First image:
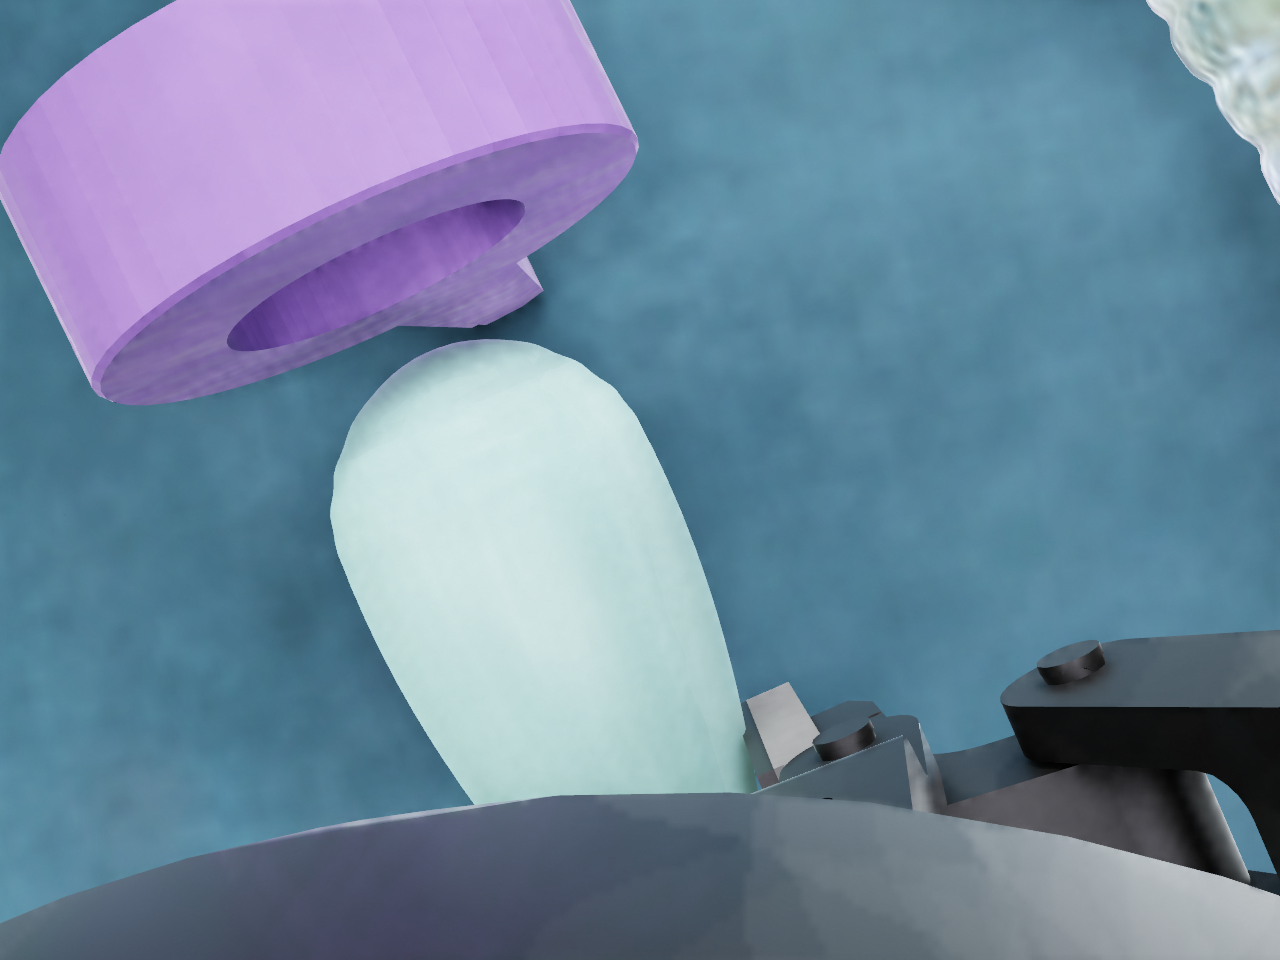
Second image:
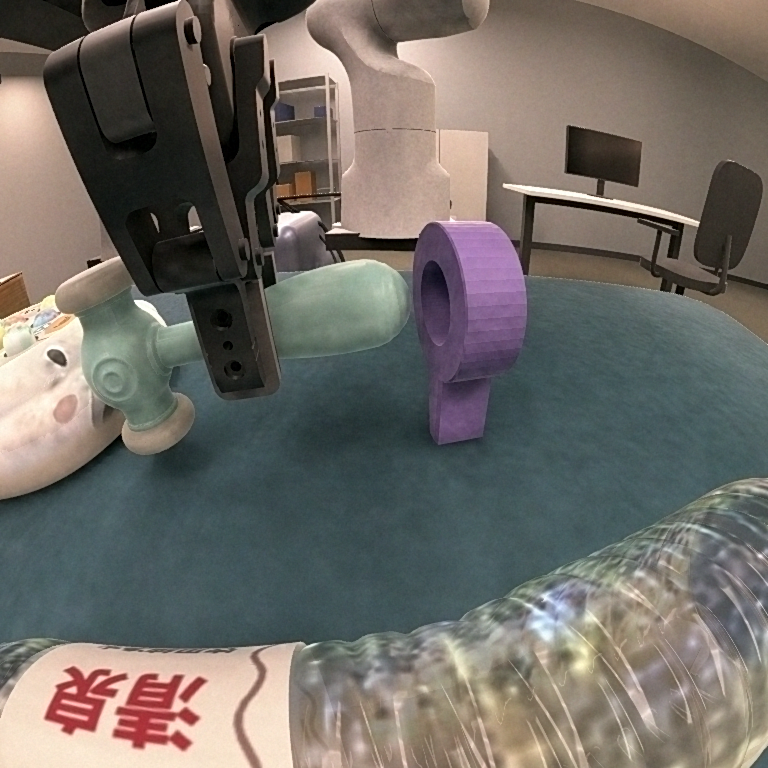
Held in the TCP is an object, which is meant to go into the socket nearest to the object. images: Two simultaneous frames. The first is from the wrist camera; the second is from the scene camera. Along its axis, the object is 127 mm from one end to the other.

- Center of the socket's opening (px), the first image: [379, 277]
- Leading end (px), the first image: [427, 352]
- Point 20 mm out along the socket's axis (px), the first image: [467, 457]
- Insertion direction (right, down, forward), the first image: [-0.44, -0.90, 0.01]
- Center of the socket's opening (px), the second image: [434, 302]
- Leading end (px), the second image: [410, 295]
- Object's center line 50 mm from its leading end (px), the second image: [267, 323]
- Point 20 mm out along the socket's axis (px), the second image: [379, 307]
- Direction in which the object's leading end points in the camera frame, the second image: [0.98, -0.20, 0.08]
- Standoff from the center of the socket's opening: 9.5 mm
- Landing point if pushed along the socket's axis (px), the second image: [435, 293]
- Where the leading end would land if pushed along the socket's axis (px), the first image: [384, 264]

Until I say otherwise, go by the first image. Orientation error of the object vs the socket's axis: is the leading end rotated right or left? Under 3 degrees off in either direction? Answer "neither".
neither

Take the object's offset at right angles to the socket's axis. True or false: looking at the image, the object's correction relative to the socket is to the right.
False

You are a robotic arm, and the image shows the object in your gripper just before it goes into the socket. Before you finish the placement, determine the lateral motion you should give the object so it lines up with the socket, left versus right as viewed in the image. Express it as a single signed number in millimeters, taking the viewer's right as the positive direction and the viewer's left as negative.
-1.0 mm

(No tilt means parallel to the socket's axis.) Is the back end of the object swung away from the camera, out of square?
Yes

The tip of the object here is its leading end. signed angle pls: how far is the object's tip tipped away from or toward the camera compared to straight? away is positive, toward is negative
-6°

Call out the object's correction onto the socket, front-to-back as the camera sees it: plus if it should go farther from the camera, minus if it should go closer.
+4.3 mm

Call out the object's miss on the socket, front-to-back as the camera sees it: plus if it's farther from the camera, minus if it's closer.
-4.3 mm
